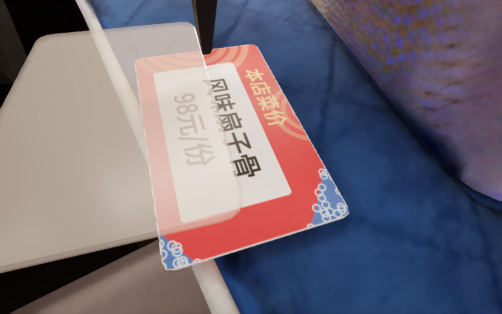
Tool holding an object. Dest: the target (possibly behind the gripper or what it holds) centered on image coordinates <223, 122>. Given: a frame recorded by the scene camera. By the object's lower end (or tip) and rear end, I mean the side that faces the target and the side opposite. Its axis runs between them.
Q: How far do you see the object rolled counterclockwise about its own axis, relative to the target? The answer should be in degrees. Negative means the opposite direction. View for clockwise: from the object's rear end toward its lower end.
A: -3.6

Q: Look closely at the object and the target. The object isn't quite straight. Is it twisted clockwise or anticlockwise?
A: clockwise

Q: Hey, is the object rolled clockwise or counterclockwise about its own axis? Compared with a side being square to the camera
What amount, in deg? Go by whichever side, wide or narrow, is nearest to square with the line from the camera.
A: 17.0° clockwise

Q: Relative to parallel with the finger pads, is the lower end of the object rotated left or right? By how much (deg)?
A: Hard to tell from this view: probably between 25.0° left and 8.0° right. A closer look or another angle would help.

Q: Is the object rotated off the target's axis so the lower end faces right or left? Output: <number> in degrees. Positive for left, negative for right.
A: -1.3

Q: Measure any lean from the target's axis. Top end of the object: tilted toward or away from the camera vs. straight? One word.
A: away

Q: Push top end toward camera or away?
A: toward
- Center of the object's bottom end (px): (113,102)
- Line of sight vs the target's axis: 42.5°
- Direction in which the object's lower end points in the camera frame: [-0.01, 0.65, 0.76]
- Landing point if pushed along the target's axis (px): (125,128)
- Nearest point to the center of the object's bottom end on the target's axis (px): (223,96)
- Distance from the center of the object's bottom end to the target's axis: 33.2 mm
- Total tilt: 6.2°
